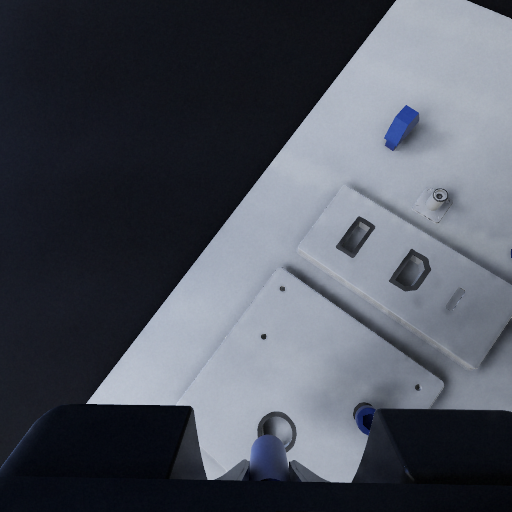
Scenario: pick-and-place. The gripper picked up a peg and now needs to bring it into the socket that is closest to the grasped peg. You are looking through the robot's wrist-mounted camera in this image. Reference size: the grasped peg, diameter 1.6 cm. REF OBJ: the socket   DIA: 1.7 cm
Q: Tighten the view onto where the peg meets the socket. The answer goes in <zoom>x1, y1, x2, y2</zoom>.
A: <zoom>220, 380, 320, 480</zoom>
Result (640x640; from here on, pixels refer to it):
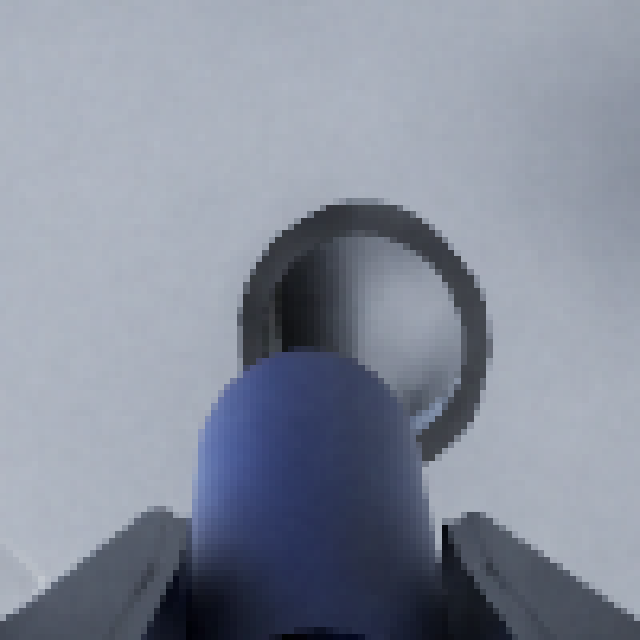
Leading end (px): (308, 466)
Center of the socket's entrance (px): (363, 340)
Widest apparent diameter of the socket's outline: 217 px
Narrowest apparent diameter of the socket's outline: 195 px
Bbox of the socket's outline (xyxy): [265, 233, 463, 449]
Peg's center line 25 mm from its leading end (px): (314, 610)
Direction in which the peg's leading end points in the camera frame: [0.02, 0.17, 0.99]
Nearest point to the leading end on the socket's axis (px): (309, 457)
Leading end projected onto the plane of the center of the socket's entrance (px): (362, 348)
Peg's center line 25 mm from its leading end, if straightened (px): (255, 581)

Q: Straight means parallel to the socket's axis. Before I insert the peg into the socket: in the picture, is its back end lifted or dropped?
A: Dropped

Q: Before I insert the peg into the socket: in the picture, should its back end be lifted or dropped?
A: Lifted

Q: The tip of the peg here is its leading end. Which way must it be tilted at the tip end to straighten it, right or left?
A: right

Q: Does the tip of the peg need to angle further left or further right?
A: Further right
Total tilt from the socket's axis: 9°
